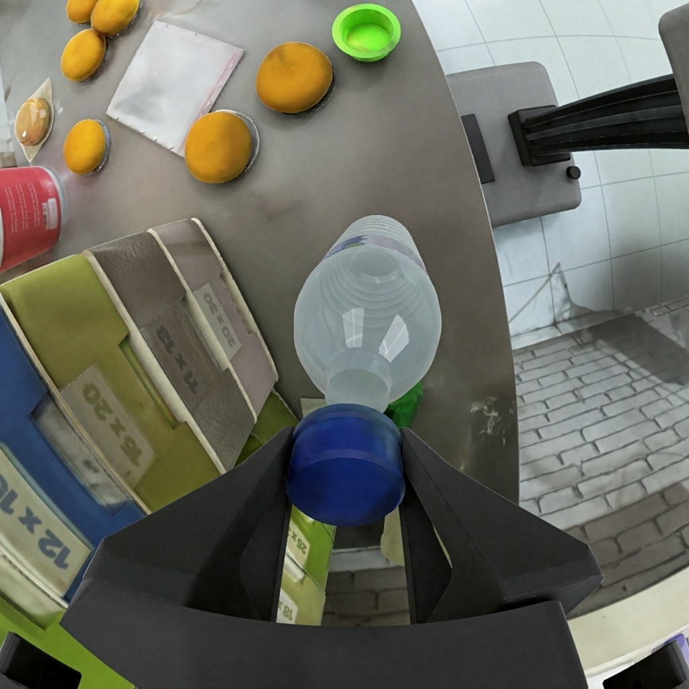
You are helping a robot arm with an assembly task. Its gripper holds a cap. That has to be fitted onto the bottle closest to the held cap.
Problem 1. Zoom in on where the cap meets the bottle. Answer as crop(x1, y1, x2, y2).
crop(170, 310, 420, 560)
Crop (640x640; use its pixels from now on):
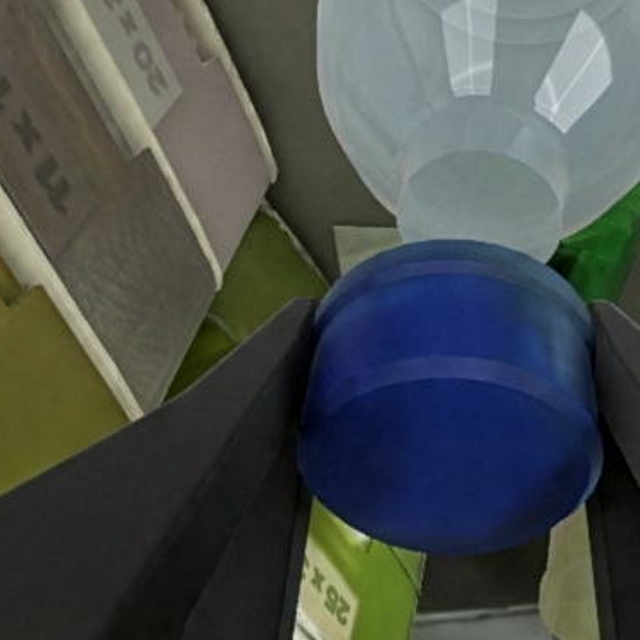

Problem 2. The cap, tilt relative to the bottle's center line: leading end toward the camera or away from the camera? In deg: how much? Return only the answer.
away, 1°

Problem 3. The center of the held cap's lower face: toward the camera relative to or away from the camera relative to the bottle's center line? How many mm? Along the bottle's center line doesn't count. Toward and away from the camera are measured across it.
toward, 2.5 mm

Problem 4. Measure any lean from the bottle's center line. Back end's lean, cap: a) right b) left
a

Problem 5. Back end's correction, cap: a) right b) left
b

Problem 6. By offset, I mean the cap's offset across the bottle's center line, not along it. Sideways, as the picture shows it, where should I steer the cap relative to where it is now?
Further right

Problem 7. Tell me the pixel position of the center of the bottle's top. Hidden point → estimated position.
(479, 222)

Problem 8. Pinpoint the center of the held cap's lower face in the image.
(452, 354)

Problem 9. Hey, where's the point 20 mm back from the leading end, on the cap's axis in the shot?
(448, 476)

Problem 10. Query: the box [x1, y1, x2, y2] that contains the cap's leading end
[312, 239, 594, 447]

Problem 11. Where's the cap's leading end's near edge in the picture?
(469, 239)

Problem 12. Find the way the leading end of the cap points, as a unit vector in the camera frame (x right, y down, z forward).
[0.03, -0.43, 0.90]

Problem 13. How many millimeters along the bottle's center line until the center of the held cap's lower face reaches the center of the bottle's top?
32.8 mm

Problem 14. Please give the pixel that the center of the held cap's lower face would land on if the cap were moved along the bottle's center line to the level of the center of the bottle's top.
(475, 208)

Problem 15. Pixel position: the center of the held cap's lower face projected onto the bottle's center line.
(457, 369)

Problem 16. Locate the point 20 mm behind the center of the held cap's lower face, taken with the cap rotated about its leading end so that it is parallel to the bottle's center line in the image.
(433, 477)

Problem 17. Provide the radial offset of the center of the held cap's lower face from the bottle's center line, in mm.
2.7 mm

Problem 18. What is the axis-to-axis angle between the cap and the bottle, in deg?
5°
